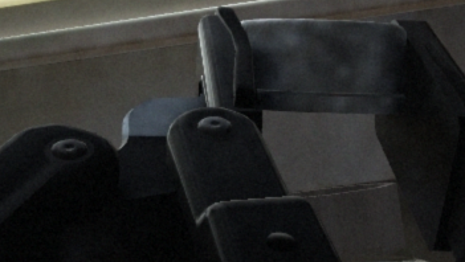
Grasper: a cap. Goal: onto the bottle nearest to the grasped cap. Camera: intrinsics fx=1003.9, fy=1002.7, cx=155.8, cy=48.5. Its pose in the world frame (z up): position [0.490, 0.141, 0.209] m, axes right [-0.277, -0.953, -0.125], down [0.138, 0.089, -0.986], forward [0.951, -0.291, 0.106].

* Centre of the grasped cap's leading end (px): (316, 109)
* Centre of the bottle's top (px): (324, 191)
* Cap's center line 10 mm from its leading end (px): (317, 48)
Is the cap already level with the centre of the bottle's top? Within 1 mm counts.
No
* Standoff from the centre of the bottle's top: 13.5 mm
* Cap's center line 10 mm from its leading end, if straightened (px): (307, 49)
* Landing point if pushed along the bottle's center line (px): (327, 191)
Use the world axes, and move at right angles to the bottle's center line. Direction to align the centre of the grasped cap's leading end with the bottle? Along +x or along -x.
+x
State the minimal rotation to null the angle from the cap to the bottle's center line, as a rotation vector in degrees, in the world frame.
[-7, 7, 0]
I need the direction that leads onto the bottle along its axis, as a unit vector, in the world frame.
[0.00, 0.00, -1.00]
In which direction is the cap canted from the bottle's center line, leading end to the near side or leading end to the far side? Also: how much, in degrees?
4 deg to the far side
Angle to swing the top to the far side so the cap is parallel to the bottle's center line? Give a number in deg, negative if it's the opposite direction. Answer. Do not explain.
+4
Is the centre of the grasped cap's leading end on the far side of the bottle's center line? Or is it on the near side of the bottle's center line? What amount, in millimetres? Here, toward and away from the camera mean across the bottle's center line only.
Unclear from this view: probably between 7.0 mm to the near side and 11.0 mm to the far side. I'd look again from closer, or from another side.
